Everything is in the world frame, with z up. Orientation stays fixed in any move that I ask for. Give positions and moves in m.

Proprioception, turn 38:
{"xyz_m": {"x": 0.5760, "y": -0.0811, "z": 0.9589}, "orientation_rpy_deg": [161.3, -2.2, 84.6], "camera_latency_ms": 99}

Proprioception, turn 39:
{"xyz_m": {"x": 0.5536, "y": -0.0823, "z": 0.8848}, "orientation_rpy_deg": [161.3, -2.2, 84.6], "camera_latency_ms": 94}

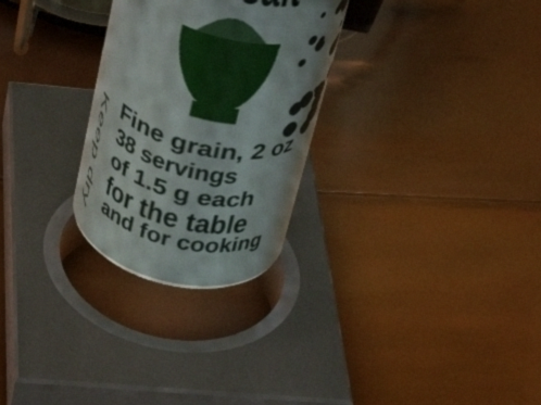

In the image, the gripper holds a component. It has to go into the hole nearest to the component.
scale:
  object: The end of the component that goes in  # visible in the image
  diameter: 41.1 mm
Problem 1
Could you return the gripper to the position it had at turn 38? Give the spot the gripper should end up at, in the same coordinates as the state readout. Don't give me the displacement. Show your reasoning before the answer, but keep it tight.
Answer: Now at {"x": 0.5536, "y": -0.0823, "z": 0.8848}
Move by {"x": 0.0224, "y": 0.0012, "z": 0.0741}
x: 0.5536 + 0.0224 = 0.5760
y: -0.0823 + 0.0012 = -0.0811
z: 0.8848 + 0.0741 = 0.9589
=> {"x": 0.5760, "y": -0.0811, "z": 0.9589}
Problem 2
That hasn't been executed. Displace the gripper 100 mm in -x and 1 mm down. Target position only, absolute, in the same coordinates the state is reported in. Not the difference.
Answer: {"x": 0.4536, "y": -0.0823, "z": 0.8838}
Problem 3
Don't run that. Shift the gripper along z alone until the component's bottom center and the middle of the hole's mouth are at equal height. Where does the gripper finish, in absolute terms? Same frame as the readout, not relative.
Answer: {"x": 0.5536, "y": -0.0823, "z": 0.8713}
